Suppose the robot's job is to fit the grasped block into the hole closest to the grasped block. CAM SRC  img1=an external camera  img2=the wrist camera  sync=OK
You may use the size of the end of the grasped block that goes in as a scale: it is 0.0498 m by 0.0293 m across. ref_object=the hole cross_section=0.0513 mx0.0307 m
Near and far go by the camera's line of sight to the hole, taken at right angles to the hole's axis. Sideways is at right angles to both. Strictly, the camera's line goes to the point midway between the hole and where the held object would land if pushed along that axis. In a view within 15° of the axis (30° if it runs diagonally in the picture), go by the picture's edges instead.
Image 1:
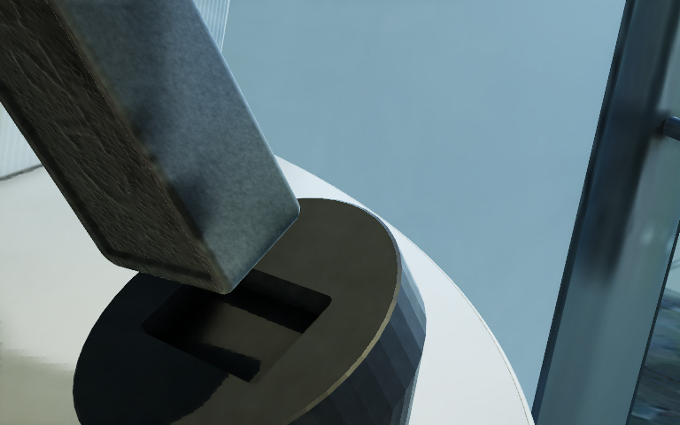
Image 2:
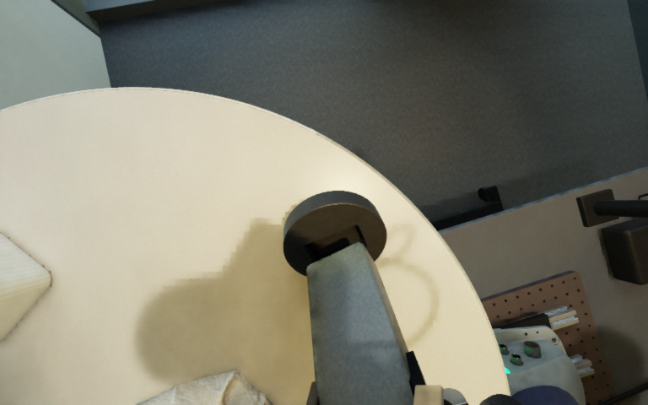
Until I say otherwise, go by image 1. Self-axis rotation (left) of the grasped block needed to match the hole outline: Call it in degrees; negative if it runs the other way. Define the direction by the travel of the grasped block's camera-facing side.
5
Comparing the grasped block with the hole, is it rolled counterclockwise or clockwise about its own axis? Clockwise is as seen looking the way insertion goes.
Counterclockwise
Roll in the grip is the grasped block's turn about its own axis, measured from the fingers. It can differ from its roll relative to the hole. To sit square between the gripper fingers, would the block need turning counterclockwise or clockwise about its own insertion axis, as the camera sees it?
Clockwise
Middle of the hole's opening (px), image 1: (232, 314)
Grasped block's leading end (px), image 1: (206, 243)
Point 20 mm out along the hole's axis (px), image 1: (197, 258)
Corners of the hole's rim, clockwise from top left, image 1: (136, 328), (213, 254), (335, 298), (254, 385)
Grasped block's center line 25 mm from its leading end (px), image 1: (160, 165)
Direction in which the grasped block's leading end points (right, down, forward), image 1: [0.37, 0.75, 0.54]
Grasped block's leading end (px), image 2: (340, 262)
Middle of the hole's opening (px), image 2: (336, 246)
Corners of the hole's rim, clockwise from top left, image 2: (302, 246), (357, 223), (367, 246), (316, 266)
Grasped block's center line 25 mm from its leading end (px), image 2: (346, 288)
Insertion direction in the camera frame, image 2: [-0.13, -0.57, 0.81]
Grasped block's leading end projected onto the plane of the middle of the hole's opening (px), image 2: (336, 243)
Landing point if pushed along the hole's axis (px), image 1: (244, 306)
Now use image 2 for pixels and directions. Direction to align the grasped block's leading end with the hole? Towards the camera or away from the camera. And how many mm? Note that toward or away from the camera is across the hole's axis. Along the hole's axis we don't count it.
4 mm away
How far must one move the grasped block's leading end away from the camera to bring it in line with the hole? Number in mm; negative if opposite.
4
